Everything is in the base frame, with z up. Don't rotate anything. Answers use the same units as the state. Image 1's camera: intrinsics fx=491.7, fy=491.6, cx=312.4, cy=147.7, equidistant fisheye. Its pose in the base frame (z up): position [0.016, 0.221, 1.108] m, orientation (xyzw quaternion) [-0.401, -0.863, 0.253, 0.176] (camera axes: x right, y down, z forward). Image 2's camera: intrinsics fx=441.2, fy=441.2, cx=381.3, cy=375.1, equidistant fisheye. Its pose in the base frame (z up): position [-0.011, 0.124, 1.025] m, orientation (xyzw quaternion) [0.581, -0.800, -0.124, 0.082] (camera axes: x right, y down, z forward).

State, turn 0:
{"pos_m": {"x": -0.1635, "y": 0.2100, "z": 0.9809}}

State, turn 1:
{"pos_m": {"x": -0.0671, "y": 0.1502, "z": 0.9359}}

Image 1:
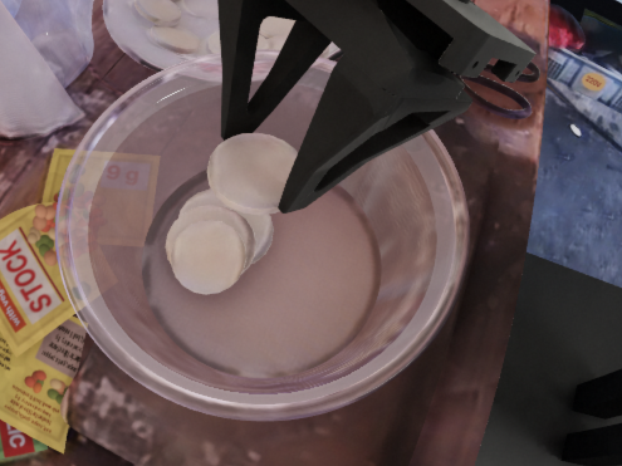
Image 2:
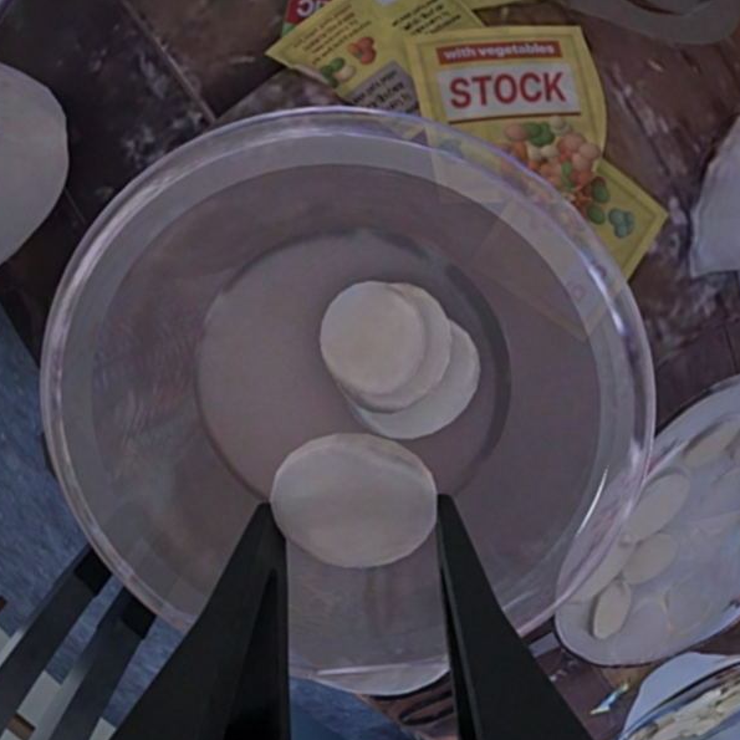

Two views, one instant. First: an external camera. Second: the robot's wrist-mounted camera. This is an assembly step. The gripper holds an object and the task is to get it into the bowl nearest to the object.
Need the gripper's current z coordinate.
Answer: 0.9359 m
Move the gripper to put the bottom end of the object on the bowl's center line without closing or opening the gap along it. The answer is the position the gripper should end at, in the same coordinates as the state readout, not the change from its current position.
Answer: {"x": -0.0638, "y": 0.1570, "z": 0.9359}
